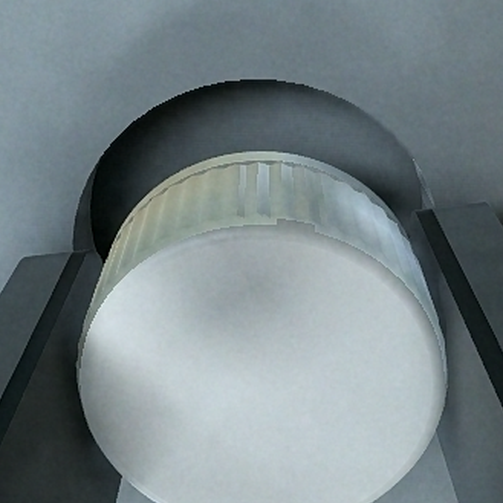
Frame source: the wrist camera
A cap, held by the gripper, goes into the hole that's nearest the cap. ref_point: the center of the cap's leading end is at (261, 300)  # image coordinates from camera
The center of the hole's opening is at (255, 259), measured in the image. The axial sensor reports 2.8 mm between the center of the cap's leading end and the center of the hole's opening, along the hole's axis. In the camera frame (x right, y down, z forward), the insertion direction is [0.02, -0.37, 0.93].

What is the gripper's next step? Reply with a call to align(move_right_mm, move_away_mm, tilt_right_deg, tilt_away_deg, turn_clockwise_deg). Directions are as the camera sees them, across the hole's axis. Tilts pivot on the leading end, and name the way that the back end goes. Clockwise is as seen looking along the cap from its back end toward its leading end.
align(-0.6, -3.3, 1, 0, 0)
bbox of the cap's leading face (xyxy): [104, 150, 420, 430]
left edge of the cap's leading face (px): (104, 300)
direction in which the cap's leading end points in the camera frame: [0.03, -0.37, 0.93]
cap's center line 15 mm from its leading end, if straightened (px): (262, 385)
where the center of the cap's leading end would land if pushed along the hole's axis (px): (261, 287)
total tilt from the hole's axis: 0.5°
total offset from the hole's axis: 3 mm
